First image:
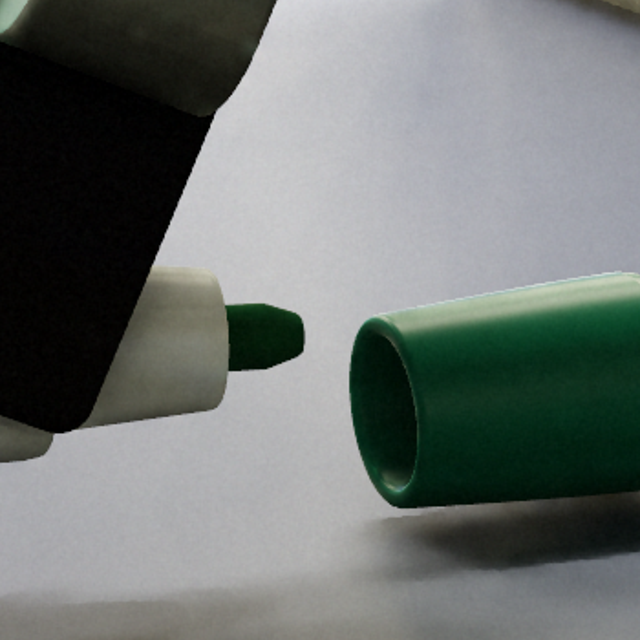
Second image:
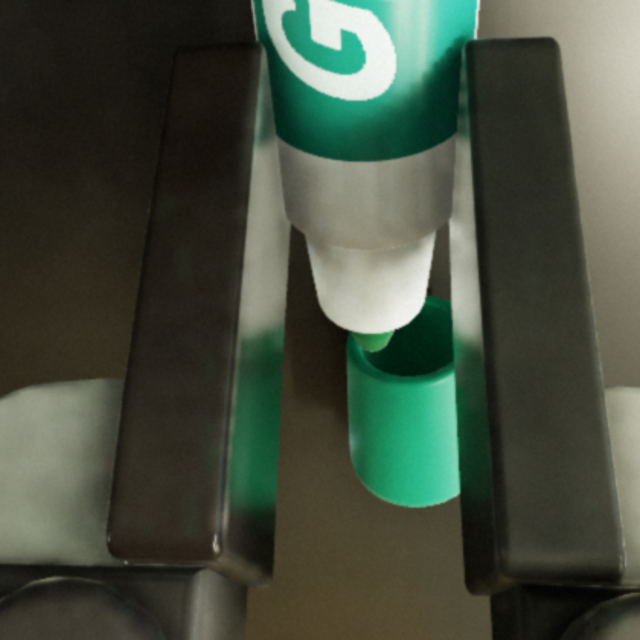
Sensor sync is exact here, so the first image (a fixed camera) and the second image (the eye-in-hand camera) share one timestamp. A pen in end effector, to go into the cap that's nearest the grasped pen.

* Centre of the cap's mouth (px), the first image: (385, 412)
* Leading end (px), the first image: (301, 334)
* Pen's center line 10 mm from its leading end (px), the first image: (176, 340)
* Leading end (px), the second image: (372, 341)
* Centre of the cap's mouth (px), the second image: (411, 337)
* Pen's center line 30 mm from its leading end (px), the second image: (366, 107)
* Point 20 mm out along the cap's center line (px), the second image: (395, 206)
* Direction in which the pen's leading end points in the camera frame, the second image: [0.08, 0.75, 0.66]
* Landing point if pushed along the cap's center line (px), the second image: (380, 393)
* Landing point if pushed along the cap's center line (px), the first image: (400, 320)
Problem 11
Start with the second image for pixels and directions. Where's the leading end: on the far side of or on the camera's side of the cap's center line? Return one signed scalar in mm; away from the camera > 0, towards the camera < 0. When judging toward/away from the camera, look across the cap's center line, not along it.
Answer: -8.4
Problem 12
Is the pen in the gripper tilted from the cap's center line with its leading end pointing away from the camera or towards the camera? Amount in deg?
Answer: Away, 4°
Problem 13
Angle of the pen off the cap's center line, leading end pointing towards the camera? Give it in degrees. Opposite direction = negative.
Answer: -4
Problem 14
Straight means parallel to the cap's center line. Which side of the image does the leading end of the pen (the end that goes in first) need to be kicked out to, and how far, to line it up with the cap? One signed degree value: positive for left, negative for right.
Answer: -5°
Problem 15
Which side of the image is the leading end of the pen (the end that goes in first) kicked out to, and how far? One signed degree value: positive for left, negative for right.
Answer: 5°
